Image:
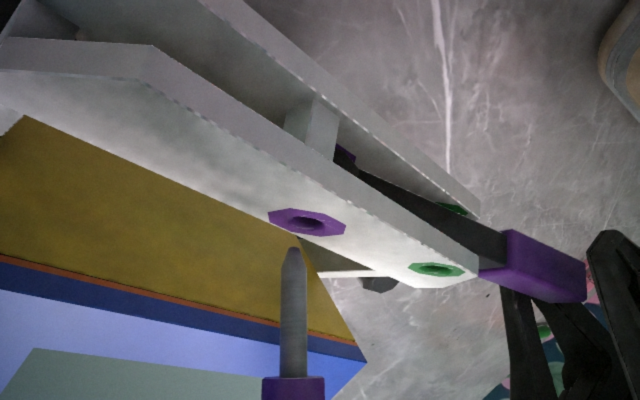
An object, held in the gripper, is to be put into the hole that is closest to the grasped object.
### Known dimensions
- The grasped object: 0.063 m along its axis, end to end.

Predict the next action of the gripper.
Tilt the object's tail end 10° to the left, pivoting on its leading end. Shift the object 1.9 mm to the right and 8.2 mm toward the viewer. Then push it straight in.
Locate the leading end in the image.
(293, 247)
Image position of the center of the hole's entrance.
(306, 223)
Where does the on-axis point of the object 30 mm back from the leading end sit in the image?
(293, 386)
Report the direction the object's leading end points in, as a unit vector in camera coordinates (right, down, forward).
[-0.02, -0.95, 0.32]
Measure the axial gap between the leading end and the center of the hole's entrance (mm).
3.7 mm
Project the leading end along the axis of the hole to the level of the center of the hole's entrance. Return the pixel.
(296, 232)
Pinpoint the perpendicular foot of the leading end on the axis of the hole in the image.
(303, 239)
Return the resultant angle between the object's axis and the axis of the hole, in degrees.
10°
